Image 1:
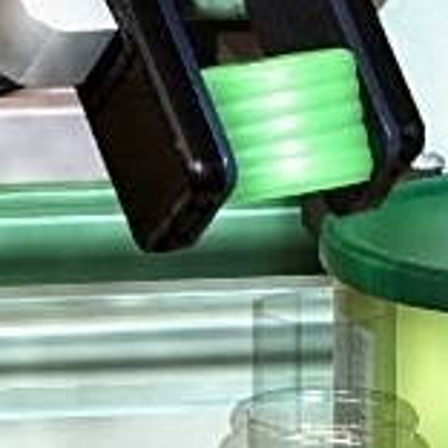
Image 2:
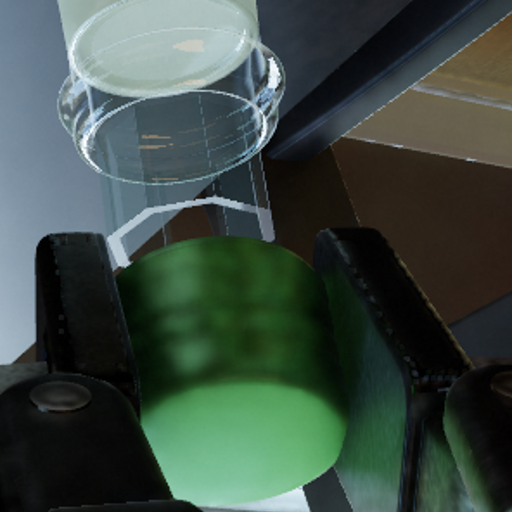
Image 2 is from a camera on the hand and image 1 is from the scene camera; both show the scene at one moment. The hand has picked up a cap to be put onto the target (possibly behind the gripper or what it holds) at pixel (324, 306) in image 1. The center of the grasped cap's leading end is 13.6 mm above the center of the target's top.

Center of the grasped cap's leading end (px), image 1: [279, 192]
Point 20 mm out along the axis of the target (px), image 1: [324, 159]
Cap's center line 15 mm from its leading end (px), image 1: [262, 81]
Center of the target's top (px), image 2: [192, 238]
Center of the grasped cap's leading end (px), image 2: [209, 309]
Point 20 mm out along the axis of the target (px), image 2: [215, 396]
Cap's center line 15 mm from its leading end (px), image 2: [227, 424]
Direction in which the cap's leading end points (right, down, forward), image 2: [-0.02, -0.74, 0.67]
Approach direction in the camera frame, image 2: [-0.07, -0.88, 0.47]
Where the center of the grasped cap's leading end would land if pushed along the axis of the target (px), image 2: [193, 198]
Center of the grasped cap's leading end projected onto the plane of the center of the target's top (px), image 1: [279, 292]

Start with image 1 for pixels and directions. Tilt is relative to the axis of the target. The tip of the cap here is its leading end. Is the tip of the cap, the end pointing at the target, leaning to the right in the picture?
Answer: Yes

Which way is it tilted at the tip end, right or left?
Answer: right

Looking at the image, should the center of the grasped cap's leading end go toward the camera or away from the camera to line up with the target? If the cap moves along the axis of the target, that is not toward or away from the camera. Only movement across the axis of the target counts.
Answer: Toward

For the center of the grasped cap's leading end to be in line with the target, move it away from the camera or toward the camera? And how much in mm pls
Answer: Toward, 7.9 mm

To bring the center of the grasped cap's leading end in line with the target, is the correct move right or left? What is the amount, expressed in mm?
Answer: Right, 5.9 mm

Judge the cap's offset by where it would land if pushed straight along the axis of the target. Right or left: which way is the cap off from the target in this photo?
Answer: It's off to the left.

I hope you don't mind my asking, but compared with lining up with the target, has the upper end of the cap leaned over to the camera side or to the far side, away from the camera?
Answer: Far side
